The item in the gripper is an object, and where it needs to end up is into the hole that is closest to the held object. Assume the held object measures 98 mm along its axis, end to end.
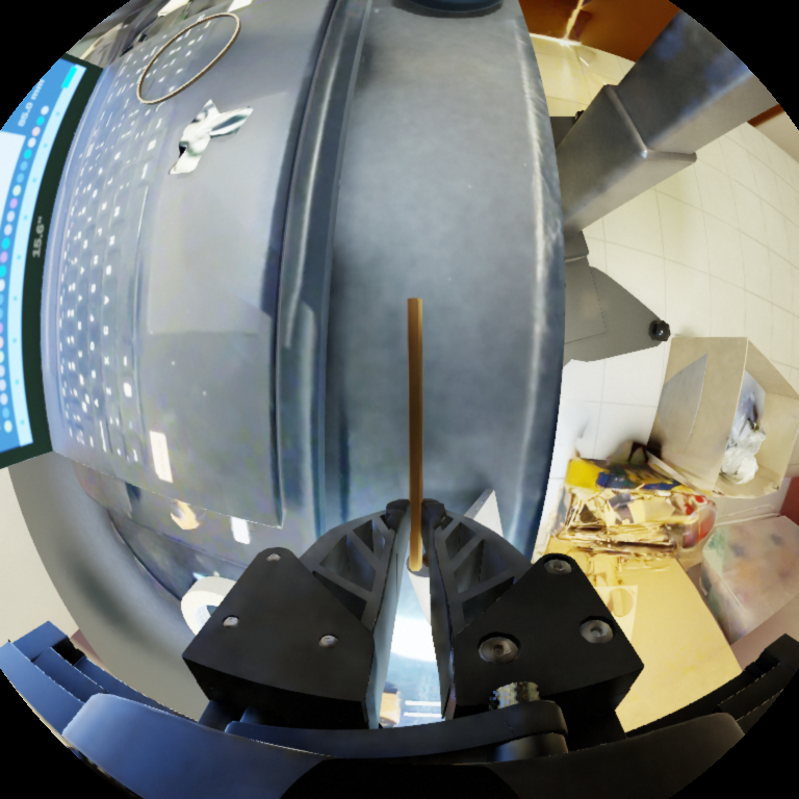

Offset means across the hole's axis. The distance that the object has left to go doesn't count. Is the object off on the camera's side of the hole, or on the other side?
the camera's side
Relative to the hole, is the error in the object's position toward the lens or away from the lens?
Toward the lens
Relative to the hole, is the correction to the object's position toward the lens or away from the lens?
Away from the lens
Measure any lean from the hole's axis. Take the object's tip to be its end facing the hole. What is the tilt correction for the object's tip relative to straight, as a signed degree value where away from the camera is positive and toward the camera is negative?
-3°
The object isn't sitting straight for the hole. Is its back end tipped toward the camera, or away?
Toward
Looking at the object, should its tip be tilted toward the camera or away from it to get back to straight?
toward
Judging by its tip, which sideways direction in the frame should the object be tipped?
Right
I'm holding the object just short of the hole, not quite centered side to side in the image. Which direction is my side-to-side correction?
Rightward.
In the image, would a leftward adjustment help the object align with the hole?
No
